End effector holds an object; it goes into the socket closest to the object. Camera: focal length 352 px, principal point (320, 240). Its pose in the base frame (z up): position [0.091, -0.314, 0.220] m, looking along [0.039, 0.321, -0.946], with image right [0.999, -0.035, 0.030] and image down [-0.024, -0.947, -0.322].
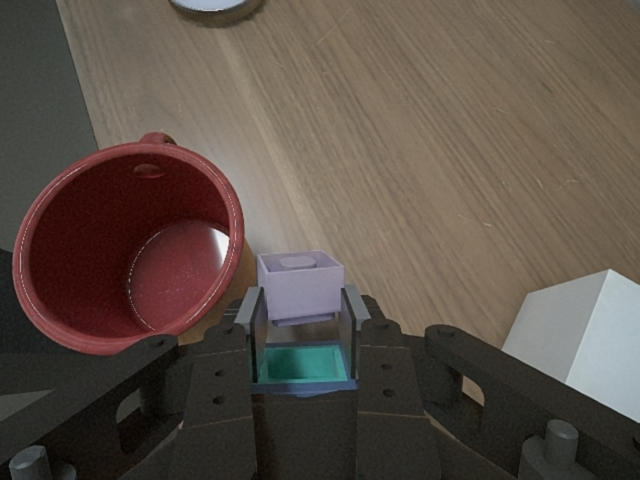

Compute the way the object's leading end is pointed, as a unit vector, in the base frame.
[0.00, -0.86, -0.50]
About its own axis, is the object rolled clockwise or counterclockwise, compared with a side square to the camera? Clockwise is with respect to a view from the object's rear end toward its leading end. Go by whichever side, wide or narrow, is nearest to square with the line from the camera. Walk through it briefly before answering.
Across its leading end, its midline runs from (269, 315) to (327, 308)
Square to the camera, that would run from (269, 312) to (328, 310)
So it's rolled about 12° counterclockwise
Answer: counterclockwise
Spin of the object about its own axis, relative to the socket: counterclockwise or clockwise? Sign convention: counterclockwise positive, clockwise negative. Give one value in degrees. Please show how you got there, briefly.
Across its leading end, its midline runs from (269, 315) to (327, 308)
Matched to the socket, that would run from (269, 312) to (328, 310)
So it's rolled about 14° counterclockwise
Answer: +14
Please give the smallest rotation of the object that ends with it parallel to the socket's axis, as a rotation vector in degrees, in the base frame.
[-8, 0, 0]
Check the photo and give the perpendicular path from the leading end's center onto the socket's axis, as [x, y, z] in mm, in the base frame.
[-0.3, 0.0, 0.1]
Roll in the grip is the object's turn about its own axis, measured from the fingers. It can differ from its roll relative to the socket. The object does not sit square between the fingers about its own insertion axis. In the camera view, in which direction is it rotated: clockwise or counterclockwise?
Counterclockwise
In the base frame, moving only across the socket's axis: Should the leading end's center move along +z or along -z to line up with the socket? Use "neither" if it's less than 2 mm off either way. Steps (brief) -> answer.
Move right ≈ -0.3 mm, along [1.00, 0.01, -0.02]
Move to the far side ≈ -0.1 mm, along [-0.03, 0.38, -0.92]
z: -0.3 × -0.02 + -0.1 × -0.92 = 0.1 mm
Answer: neither
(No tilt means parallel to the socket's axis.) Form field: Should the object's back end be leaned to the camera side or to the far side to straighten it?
The back end should be leaned 8° to the far side.
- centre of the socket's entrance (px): (299, 362)
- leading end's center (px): (299, 311)
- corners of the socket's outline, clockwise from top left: (267, 350), (333, 347), (339, 377), (258, 380)
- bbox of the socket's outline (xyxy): [258, 347, 339, 380]
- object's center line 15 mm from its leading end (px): (298, 279)
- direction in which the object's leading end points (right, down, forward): [0.01, 0.98, 0.20]
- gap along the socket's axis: 23.3 mm
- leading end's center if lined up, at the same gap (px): (298, 311)
